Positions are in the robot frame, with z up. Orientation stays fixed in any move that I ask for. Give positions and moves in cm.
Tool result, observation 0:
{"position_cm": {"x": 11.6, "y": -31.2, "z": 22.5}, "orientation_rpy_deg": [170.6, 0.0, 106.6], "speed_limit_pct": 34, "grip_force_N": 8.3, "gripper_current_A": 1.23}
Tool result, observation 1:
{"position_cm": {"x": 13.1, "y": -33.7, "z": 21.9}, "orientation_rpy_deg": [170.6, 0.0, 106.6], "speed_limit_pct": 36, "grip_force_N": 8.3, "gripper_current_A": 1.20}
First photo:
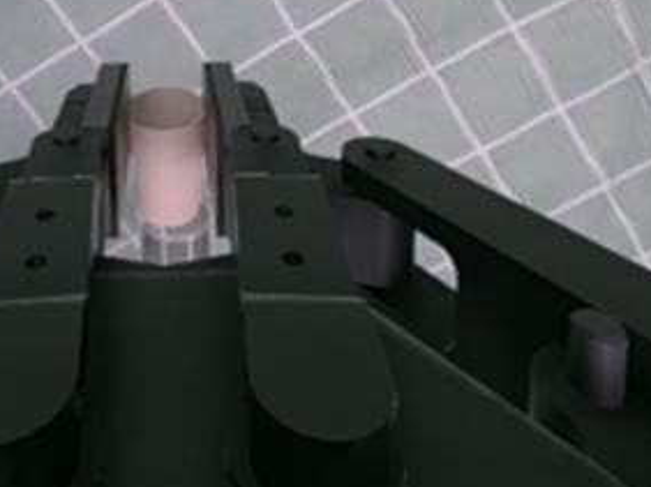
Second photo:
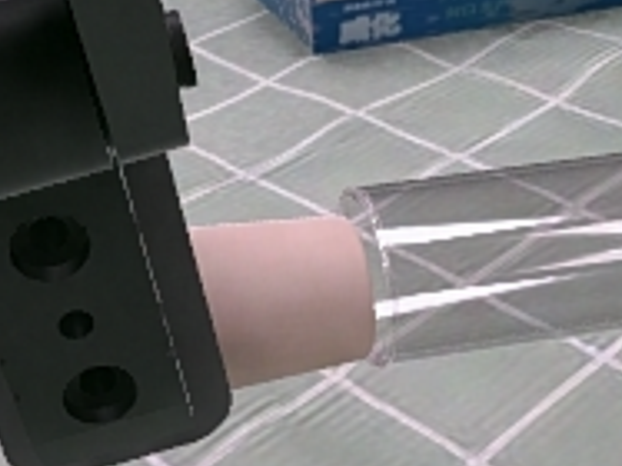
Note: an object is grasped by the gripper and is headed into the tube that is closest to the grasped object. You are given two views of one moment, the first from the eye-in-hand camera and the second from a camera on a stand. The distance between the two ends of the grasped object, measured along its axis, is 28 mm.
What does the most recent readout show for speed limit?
36%
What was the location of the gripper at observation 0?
{"x": 11.6, "y": -31.2, "z": 22.5}
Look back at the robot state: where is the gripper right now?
{"x": 13.1, "y": -33.7, "z": 21.9}
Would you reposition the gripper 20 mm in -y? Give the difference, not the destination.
{"x": 0.0, "y": -2.0, "z": 0.0}
